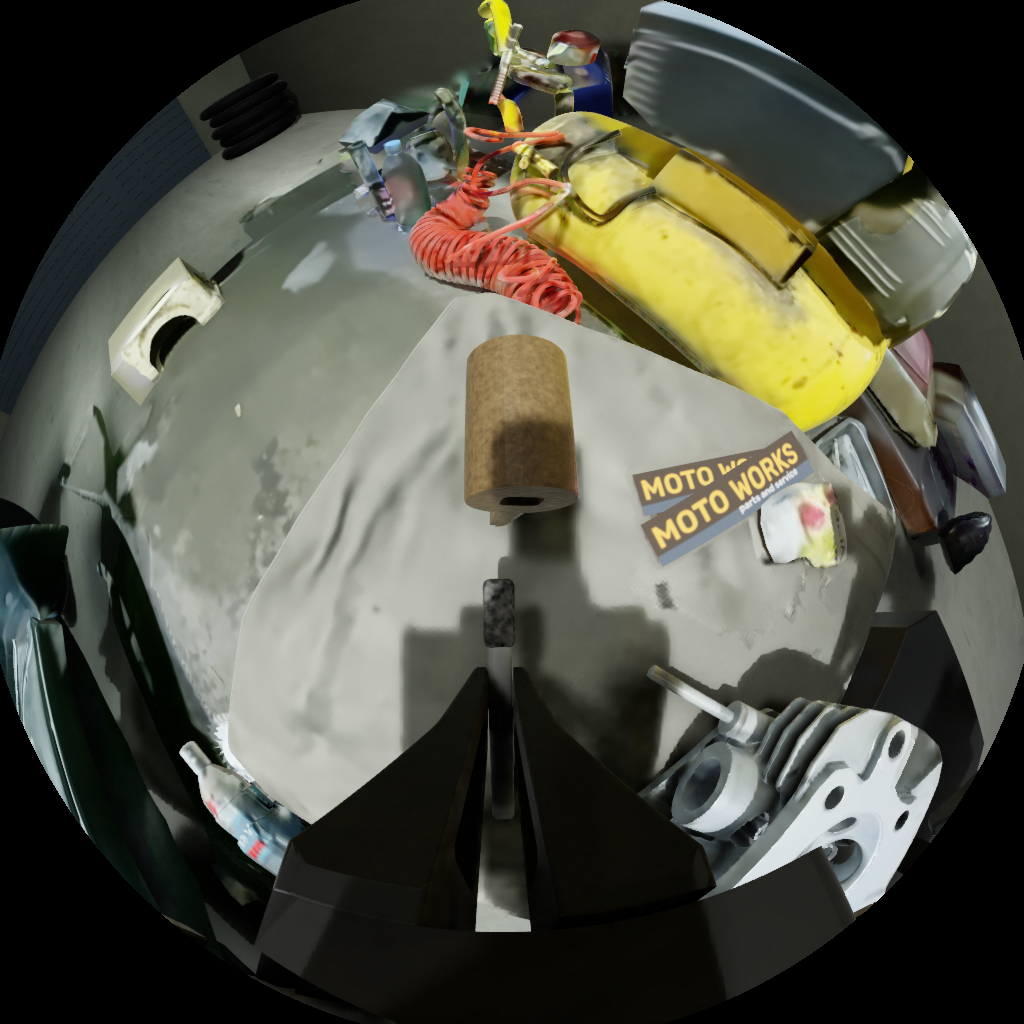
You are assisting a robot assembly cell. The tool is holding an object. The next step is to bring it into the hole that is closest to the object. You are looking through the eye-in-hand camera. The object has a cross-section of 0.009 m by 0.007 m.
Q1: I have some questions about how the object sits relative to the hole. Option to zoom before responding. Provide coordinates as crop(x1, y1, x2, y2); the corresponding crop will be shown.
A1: crop(420, 470, 720, 770)
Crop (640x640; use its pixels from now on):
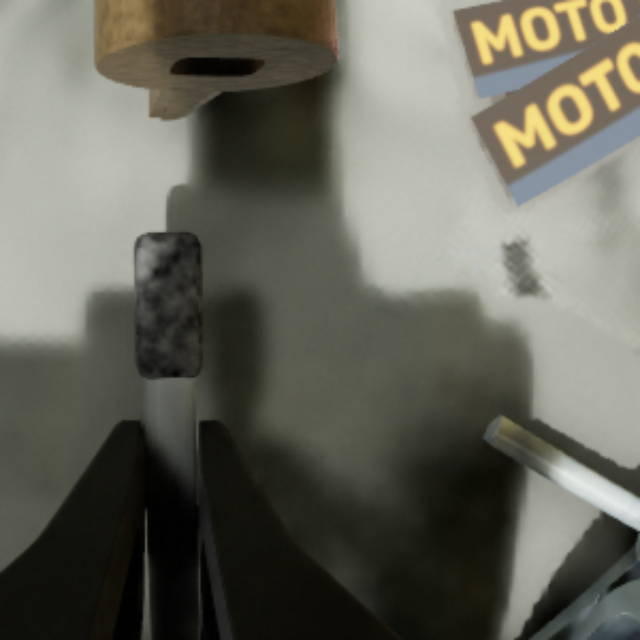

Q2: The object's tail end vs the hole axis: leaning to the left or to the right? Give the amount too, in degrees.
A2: Left, 1 degree

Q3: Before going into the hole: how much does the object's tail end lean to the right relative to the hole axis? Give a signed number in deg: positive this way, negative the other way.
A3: -1

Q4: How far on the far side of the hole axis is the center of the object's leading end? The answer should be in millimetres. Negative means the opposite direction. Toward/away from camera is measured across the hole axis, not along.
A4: 4

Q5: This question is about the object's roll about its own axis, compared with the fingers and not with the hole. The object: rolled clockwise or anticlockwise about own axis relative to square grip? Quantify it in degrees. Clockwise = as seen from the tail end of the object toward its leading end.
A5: Clockwise, 6 degrees

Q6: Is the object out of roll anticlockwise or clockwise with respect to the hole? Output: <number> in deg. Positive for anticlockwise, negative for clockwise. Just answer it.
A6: 4
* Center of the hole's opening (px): x=216, y=67
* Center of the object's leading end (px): x=166, y=232
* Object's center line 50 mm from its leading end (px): x=173, y=577
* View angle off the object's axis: 89 degrees
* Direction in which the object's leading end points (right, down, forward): [-0.02, -0.98, 0.20]
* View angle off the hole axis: 76 degrees
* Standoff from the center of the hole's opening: 22 mm
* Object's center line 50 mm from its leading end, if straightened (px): x=177, y=579
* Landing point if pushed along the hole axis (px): x=163, y=75
